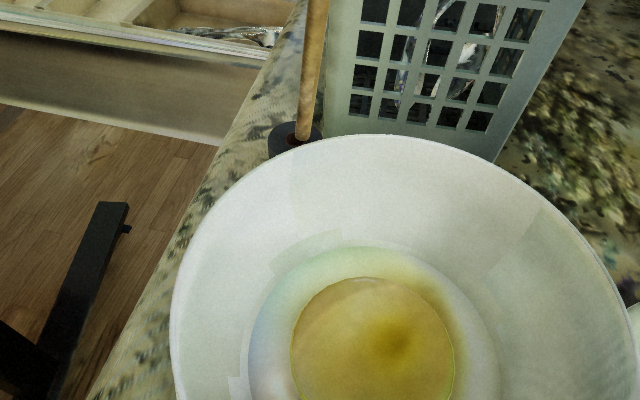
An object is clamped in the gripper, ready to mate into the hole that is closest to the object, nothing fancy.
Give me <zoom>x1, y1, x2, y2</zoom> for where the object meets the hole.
<zoom>240, 70, 380, 210</zoom>
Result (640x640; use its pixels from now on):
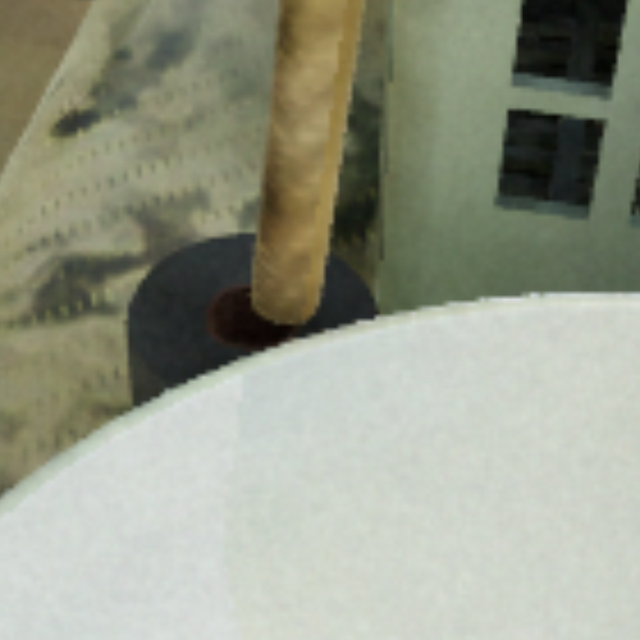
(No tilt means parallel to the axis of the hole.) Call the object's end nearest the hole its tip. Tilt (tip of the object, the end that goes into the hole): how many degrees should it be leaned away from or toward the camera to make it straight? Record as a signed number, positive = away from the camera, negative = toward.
-11°
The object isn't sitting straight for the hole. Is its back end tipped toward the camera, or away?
Toward
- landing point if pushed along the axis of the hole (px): [283, 393]
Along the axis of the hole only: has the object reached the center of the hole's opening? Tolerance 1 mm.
no
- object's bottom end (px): [284, 300]
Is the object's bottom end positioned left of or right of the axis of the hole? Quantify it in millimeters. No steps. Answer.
right, 2 mm
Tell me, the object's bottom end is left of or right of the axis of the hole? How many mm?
right, 2 mm
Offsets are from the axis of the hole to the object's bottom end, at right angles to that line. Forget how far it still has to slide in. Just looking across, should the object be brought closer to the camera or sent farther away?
farther away
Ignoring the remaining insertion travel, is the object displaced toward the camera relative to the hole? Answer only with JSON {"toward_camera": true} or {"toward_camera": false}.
{"toward_camera": true}
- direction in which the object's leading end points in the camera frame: [-0.11, 0.46, 0.88]
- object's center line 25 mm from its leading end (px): [313, 67]
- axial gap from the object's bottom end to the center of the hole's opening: 10 mm
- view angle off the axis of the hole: 46°
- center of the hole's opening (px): [253, 316]
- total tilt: 11°
